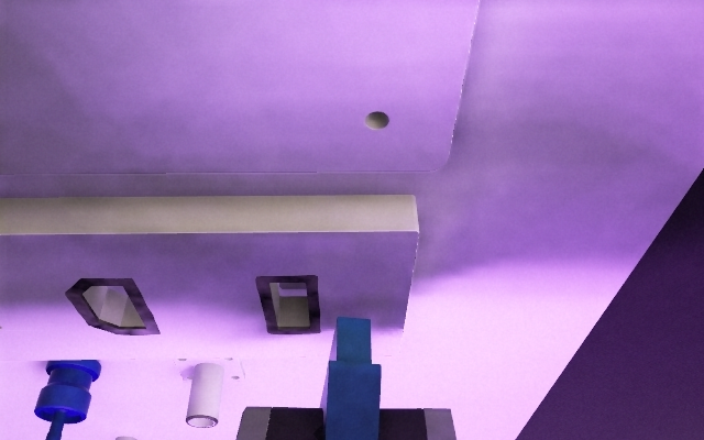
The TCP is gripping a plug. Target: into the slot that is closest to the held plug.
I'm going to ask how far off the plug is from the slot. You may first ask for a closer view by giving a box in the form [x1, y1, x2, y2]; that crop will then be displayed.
[240, 210, 470, 440]
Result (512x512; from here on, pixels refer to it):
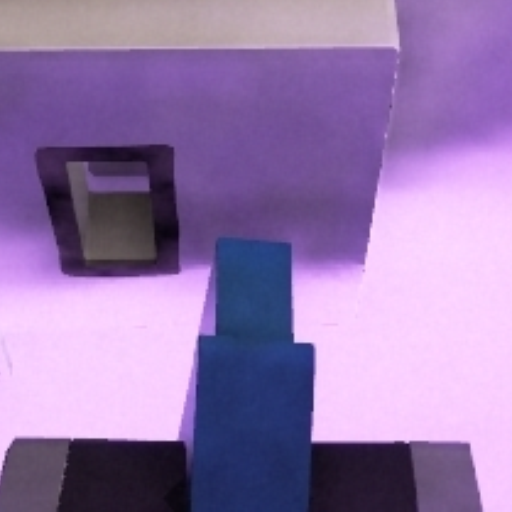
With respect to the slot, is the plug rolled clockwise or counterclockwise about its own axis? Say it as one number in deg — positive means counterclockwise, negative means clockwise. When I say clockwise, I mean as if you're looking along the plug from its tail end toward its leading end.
-8
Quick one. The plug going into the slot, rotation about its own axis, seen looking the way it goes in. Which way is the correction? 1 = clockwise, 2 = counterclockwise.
2
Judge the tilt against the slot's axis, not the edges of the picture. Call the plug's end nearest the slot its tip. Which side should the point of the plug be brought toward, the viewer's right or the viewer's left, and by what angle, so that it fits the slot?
The viewer's left, 2°
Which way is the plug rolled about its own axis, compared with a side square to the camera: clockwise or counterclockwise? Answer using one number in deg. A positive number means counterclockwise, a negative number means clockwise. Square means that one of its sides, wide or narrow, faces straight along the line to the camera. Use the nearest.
-7
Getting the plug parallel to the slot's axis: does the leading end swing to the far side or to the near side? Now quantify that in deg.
near side, 8 degrees
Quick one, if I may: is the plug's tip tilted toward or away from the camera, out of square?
Away
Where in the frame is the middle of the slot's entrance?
(113, 216)
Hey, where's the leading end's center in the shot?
(239, 302)
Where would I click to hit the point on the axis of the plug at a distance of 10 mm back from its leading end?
(238, 401)
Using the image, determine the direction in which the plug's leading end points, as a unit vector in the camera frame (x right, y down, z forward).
[0.00, -0.69, 0.73]
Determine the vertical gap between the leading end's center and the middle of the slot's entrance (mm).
8.9 mm
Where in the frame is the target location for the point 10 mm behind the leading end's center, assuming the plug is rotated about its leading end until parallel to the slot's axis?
(241, 409)
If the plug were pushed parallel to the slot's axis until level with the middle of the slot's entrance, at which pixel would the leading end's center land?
(238, 216)
